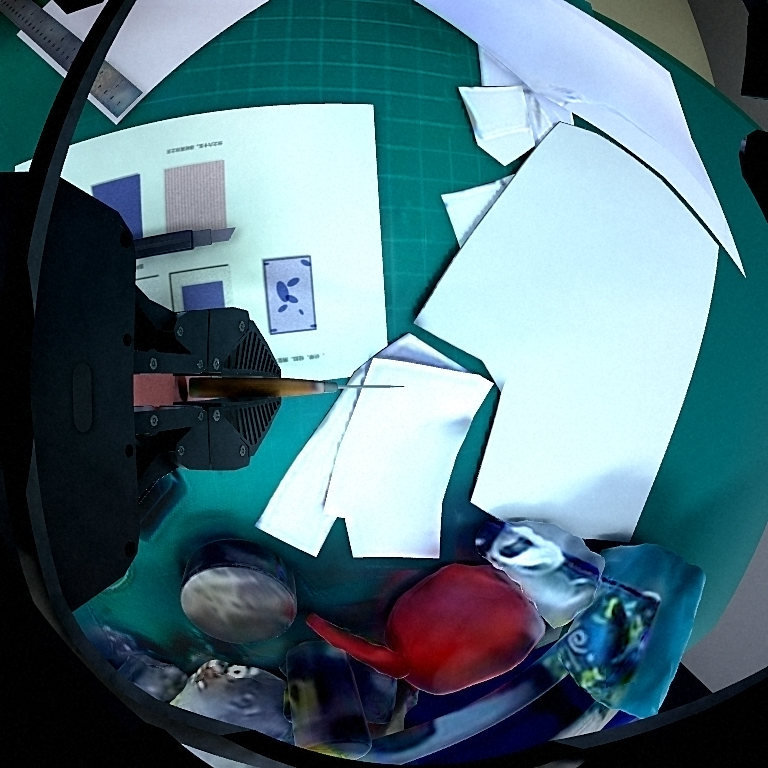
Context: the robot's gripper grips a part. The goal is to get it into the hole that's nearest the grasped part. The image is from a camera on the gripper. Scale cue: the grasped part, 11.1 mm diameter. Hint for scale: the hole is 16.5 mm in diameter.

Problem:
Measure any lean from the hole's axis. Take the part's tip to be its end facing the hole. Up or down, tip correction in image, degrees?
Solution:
Down 7.9°

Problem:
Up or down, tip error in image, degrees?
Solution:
Up 7.9°

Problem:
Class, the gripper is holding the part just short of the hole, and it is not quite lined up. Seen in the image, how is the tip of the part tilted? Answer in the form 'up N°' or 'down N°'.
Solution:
up 7.9°

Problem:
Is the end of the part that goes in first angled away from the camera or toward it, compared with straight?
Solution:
toward
